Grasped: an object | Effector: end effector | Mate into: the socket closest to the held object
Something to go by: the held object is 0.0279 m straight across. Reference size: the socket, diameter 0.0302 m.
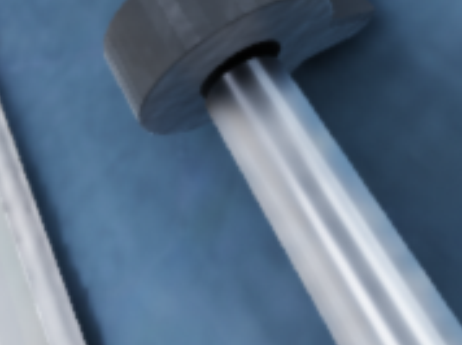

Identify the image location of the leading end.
(244, 85)
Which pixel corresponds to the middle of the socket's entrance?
(241, 70)
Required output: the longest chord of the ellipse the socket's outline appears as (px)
95 px
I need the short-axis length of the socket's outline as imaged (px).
32 px
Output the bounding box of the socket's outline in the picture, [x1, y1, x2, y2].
[200, 40, 280, 98]
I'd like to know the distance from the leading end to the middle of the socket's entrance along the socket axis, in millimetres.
3.9 mm
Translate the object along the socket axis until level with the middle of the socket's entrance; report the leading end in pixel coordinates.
(238, 75)
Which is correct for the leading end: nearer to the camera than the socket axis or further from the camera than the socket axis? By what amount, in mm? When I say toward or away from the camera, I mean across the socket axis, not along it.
Can't tell exactly from this view: somewhere between 2.0 mm nearer and 9.0 mm further. A closer look or another angle would help.
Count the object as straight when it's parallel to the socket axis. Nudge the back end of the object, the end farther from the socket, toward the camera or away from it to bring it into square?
Away from it
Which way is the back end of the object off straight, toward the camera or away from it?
Toward the camera, by 8°.
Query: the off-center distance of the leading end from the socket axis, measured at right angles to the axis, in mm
3.2 mm
